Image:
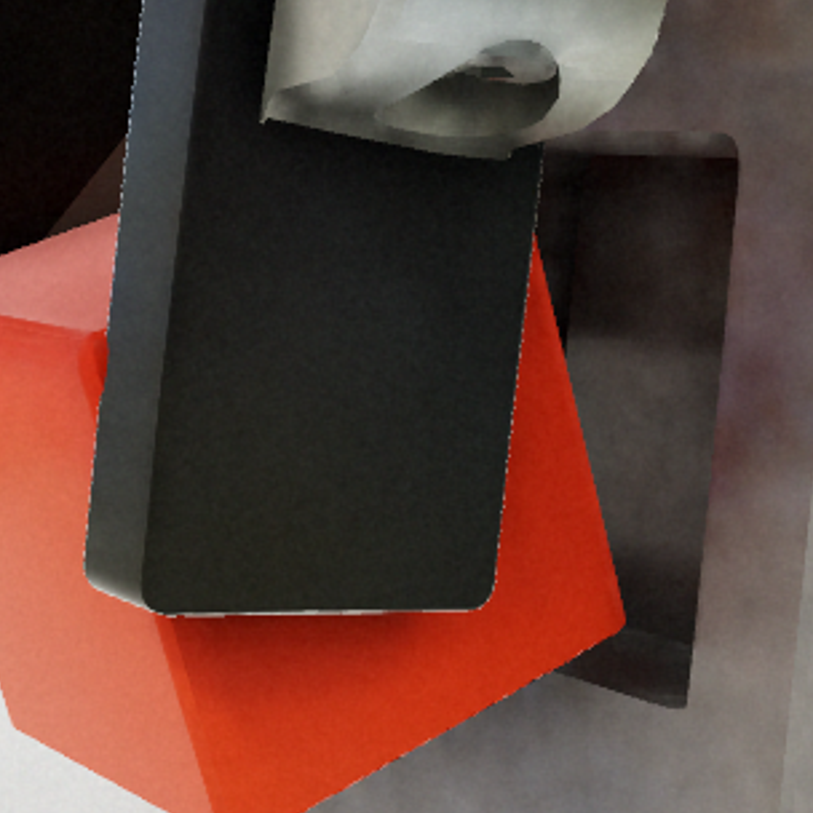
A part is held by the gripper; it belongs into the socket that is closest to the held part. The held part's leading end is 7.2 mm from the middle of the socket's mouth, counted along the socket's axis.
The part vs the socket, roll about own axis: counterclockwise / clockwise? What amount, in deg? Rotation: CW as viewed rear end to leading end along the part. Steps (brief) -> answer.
Across its leading end, its midline runs from [385, 161] to [492, 584]
Matched to the socket, that would run from [385, 161] to [492, 583]
So it's rolled about 0°
=> 0°
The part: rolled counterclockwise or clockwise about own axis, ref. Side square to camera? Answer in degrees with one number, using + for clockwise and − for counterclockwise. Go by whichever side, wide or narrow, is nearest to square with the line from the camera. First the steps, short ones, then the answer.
Across its leading end, its midline runs from [385, 161] to [492, 584]
Square to the camera, that would run from [347, 171] to [533, 585]
So it's rolled about 19° clockwise
=> 19
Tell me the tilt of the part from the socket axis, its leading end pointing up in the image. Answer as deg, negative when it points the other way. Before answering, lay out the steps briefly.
Leading end at [440, 379]
20 mm back along its center line: [176, 497]
If it were straight, that would be at [165, 363]
The difference has a component of 133.7 px down in the image
At about 16.94 px/mm, that's 133.7 / 16.94 = 7.9 mm
Its rear end leans asin(7.9 / 20) = 23° that way, so its leading end points up in the image
=> 23
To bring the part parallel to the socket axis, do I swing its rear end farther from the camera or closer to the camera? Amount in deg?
Closer, 2°
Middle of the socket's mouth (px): [529, 394]
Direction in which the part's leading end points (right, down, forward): [0.76, -0.35, 0.55]
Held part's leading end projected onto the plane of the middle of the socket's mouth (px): [527, 383]
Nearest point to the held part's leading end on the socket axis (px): [442, 389]
